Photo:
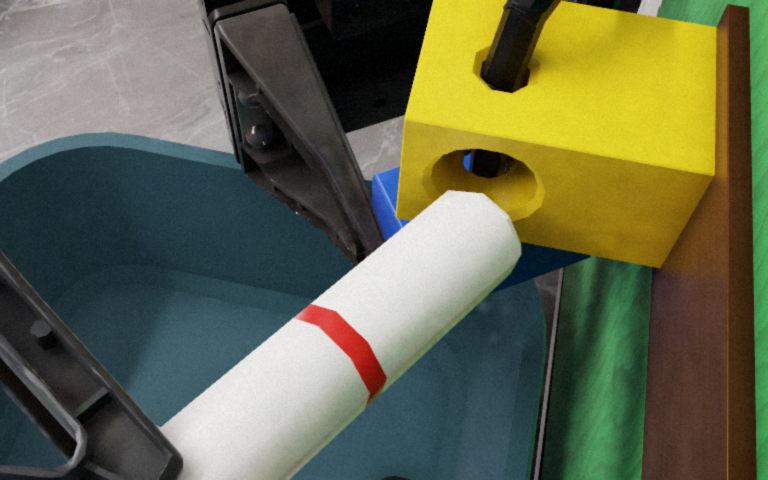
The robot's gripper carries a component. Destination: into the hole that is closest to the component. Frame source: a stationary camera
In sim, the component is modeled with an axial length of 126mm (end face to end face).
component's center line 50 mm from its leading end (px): (289, 399)

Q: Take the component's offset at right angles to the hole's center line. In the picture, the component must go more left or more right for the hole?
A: More left

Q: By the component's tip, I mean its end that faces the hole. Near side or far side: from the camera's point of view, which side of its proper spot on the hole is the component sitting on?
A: Far side
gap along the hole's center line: 6.8 mm

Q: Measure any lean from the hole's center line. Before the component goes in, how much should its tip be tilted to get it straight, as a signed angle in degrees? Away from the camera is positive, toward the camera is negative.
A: -4.4°

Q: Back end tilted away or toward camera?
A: toward
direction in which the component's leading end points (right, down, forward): [0.69, -0.57, 0.45]

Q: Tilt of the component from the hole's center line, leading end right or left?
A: right

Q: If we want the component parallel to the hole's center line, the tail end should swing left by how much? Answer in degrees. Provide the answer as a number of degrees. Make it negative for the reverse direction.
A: -32.1
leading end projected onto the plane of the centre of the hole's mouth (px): (491, 197)
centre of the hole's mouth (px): (482, 187)
